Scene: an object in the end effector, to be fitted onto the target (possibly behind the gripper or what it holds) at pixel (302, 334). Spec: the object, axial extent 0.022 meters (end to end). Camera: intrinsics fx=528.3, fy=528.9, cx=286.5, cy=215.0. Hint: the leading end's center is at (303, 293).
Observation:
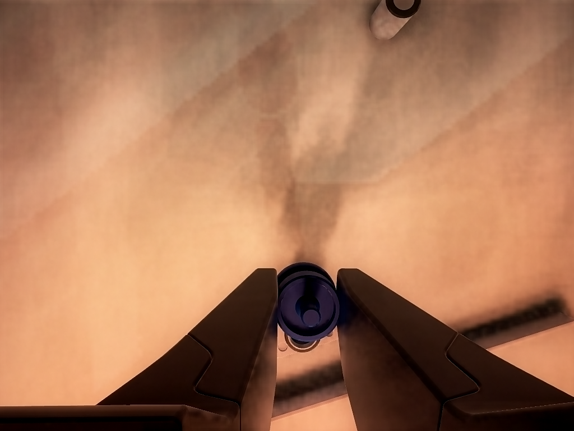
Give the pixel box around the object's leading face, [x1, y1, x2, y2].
[270, 261, 335, 325]
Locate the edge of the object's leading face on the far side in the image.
(311, 324)
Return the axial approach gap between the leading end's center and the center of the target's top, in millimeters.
0.7 mm
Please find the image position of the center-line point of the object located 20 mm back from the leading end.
(310, 315)
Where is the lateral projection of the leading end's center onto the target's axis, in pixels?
(303, 335)
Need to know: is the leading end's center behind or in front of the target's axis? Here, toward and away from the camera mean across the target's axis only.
in front
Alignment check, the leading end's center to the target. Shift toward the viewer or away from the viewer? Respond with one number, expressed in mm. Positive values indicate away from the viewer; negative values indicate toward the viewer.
9.2
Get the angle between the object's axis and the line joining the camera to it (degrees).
12°
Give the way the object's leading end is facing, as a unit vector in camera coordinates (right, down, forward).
[-0.04, -0.05, 1.00]
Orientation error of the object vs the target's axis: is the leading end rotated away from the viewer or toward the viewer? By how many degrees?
away, 1°
